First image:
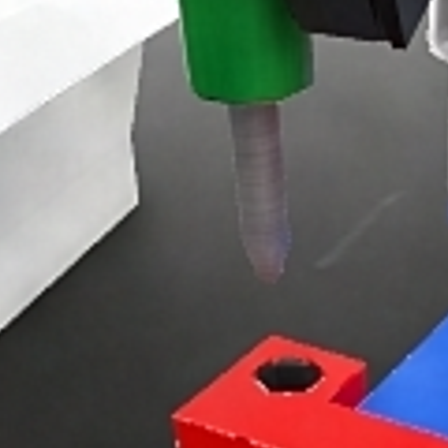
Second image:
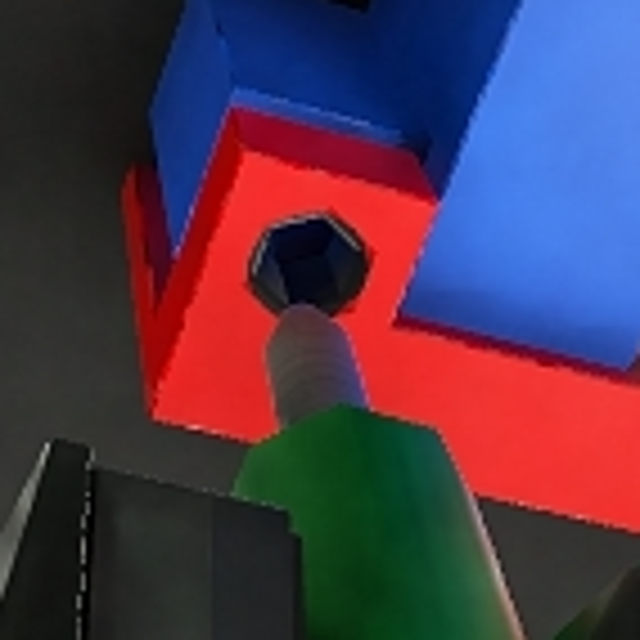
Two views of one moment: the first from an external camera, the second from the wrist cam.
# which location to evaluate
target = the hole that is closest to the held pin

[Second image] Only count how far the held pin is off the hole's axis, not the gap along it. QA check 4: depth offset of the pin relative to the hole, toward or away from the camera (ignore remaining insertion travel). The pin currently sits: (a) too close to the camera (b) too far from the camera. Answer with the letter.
a
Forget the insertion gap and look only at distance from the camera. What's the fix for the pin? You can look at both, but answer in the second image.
Move it away from the camera.
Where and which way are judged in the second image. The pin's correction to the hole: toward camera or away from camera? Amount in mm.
Away from camera, 3.0 mm.
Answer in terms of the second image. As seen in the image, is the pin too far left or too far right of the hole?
Too far left
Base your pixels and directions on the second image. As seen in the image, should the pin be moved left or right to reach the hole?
Right
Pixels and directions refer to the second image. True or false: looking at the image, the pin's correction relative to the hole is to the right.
True
